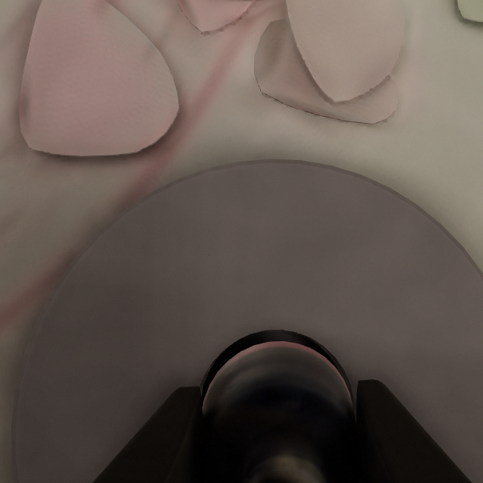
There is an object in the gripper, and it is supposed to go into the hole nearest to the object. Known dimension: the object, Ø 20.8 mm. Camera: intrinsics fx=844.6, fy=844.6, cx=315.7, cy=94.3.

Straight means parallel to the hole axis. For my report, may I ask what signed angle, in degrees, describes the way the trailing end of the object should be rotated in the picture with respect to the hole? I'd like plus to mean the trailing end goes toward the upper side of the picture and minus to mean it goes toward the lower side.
+11°
